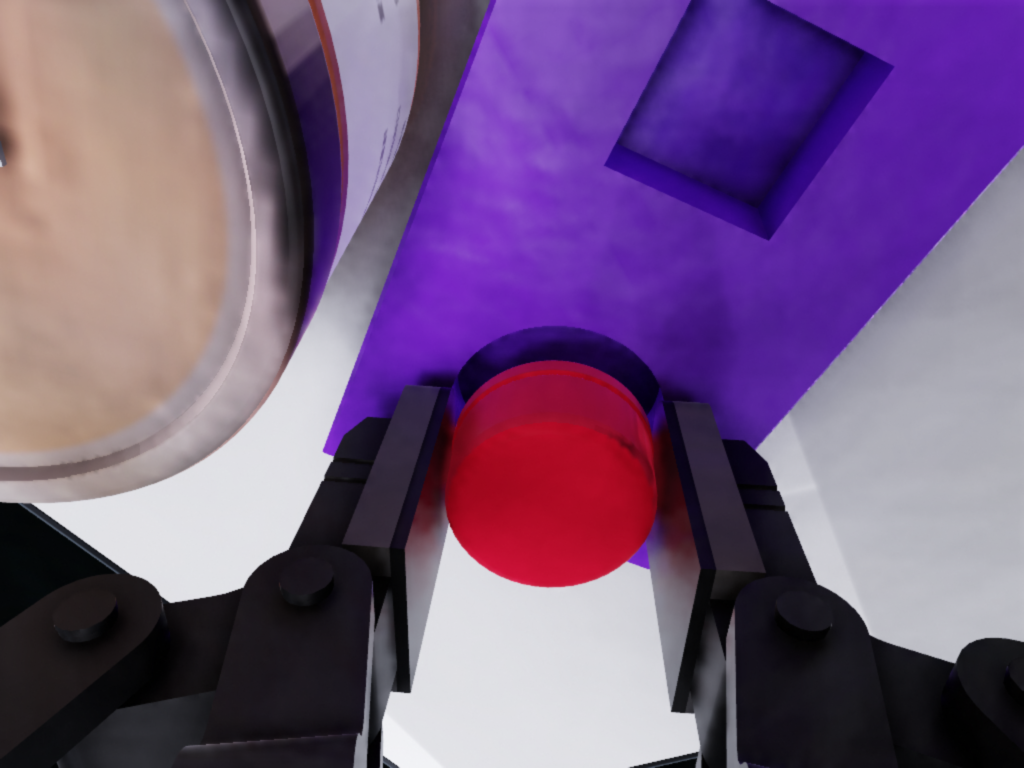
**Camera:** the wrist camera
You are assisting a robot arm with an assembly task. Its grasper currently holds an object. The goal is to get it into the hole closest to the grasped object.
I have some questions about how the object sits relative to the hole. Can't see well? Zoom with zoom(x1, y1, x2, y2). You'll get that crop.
zoom(370, 230, 720, 580)
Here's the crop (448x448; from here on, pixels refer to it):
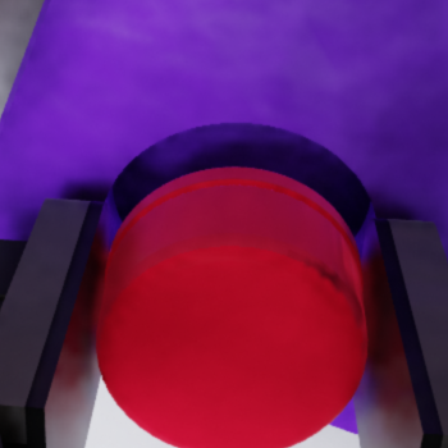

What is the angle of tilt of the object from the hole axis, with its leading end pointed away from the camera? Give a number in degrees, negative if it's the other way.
8

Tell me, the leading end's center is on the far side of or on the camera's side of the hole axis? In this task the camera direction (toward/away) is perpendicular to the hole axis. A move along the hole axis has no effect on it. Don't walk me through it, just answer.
Far side

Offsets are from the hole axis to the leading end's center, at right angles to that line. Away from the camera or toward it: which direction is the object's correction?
Toward the camera.

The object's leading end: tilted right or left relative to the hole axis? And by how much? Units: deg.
1° left

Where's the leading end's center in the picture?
(232, 280)

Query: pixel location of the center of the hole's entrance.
(236, 239)

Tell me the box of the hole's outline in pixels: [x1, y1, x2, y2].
[101, 123, 377, 337]

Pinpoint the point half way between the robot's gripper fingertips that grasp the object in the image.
(232, 310)

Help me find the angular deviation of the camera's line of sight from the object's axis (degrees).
34

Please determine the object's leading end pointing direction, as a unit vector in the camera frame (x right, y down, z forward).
[0.07, -0.49, 0.87]

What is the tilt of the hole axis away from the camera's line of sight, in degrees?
41

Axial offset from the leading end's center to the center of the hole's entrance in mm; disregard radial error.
3.1 mm

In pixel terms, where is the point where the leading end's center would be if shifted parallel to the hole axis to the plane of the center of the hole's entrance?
(234, 262)

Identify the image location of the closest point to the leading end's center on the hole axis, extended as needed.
(235, 257)
